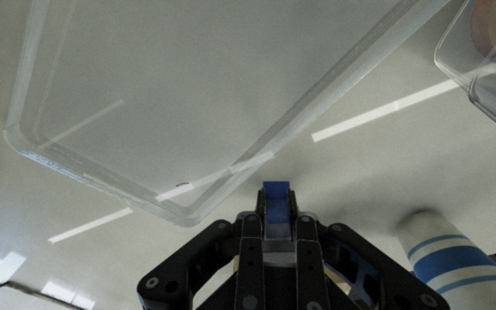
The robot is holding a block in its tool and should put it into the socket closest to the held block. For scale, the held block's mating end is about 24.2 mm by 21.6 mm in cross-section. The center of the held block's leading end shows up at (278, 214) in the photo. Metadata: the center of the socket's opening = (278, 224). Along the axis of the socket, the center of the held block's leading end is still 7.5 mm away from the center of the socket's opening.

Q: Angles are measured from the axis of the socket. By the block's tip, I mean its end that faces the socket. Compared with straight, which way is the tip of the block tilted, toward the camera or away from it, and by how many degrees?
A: Toward the camera, 9°

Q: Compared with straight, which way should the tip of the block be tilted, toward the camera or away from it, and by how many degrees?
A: Away from the camera, 9°

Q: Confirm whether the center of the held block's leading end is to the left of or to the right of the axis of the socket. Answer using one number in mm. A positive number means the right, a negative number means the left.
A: 0.4

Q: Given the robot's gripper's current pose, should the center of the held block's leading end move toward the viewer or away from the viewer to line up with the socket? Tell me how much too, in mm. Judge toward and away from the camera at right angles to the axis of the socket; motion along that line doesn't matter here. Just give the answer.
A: toward, 5.1 mm

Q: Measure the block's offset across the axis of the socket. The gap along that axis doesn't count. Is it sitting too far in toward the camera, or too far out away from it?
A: Too far out away from it

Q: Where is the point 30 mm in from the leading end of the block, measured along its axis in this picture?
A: (276, 187)

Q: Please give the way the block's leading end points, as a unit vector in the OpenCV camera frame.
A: [0.11, 0.89, 0.44]

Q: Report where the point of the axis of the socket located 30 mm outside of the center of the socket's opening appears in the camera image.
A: (277, 202)

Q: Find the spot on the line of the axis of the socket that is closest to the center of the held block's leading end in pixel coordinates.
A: (278, 219)

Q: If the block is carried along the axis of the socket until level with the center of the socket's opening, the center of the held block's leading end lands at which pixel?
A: (278, 220)

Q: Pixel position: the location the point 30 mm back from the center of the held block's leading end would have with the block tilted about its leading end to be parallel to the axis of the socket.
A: (277, 191)
